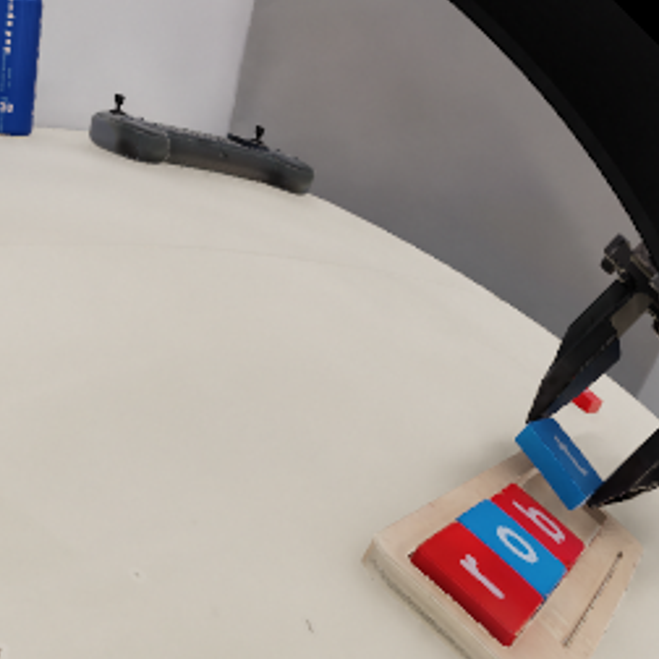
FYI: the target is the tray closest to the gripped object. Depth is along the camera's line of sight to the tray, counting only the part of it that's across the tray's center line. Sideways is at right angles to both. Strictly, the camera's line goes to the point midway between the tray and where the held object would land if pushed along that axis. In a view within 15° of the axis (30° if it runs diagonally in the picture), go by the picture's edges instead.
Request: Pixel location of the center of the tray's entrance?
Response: [561, 503]

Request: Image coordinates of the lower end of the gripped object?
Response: [554, 469]

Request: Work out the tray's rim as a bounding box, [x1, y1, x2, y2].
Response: [503, 461, 608, 556]

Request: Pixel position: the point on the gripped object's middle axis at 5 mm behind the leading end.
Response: [562, 461]

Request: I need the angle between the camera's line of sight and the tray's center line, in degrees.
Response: 74°

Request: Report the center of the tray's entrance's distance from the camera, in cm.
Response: 32.9 cm

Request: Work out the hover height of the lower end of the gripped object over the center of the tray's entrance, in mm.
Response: 7.8 mm

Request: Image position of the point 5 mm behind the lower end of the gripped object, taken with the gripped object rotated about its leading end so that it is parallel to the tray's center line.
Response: [560, 459]

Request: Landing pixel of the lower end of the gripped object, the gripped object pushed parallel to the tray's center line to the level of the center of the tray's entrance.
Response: [544, 486]

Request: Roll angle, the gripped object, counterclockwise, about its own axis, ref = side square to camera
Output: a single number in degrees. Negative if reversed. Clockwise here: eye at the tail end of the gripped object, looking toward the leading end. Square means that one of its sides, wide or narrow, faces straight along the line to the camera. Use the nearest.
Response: -6

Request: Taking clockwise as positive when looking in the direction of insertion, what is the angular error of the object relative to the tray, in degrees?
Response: 5°

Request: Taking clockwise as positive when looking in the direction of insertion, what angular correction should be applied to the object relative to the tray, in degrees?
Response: -5°

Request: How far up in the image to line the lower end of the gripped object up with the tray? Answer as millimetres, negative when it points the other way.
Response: -8.5

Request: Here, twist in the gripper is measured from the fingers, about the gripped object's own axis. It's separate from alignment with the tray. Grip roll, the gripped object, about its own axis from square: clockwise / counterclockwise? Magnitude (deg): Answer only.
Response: Counterclockwise, 4°

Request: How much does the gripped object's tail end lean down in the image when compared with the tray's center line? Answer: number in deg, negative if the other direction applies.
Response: 13

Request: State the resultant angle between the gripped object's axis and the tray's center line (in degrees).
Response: 14°
